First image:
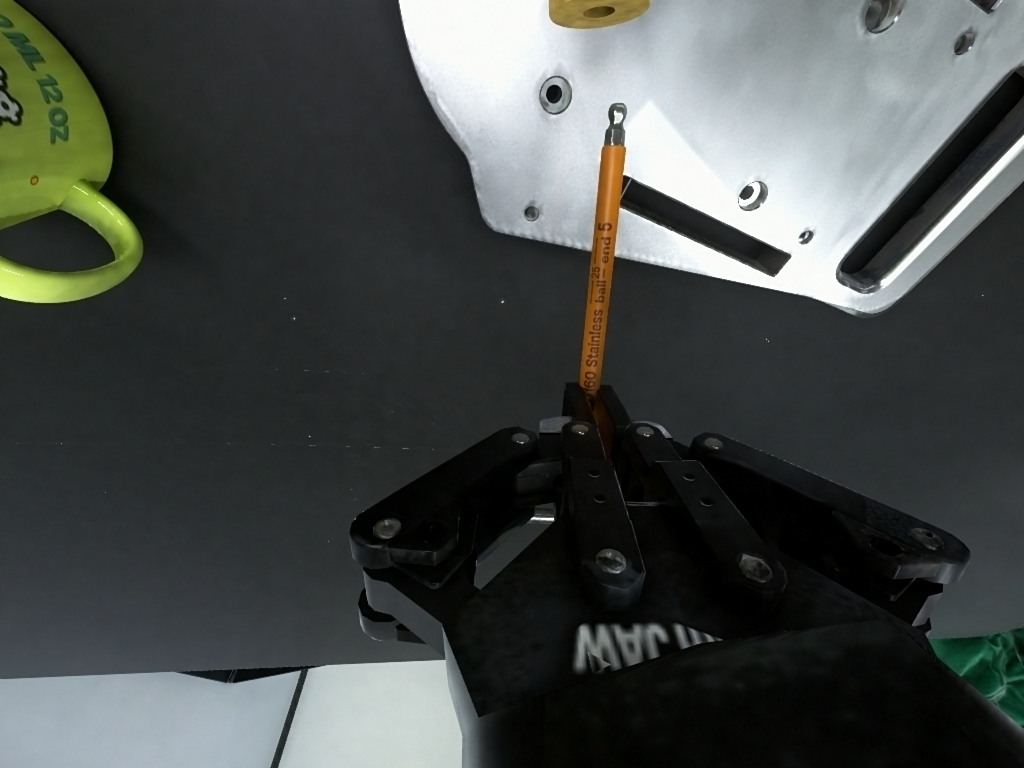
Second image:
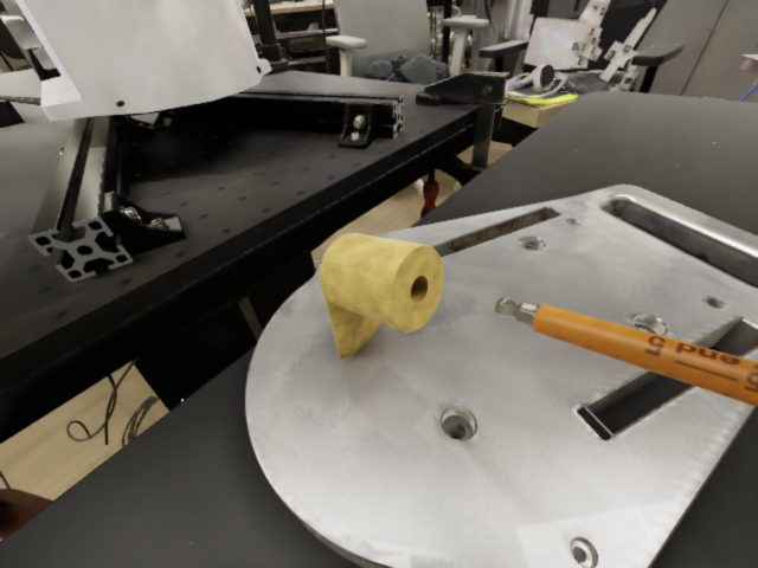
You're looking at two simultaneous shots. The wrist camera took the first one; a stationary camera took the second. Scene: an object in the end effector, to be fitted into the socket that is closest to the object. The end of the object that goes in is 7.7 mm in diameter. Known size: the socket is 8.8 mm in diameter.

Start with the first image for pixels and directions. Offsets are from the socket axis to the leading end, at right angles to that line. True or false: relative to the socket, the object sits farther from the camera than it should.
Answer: True
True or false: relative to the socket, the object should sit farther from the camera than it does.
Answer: False
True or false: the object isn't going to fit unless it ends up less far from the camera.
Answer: True
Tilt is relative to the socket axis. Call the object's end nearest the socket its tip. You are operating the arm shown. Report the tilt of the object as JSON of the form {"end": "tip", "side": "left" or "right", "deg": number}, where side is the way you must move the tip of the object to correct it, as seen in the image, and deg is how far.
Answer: {"end": "tip", "side": "left", "deg": 4.3}
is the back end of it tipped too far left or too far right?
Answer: left
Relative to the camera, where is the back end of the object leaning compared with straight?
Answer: Toward the camera
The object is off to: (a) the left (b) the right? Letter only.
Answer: b
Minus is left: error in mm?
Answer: 6.4 mm
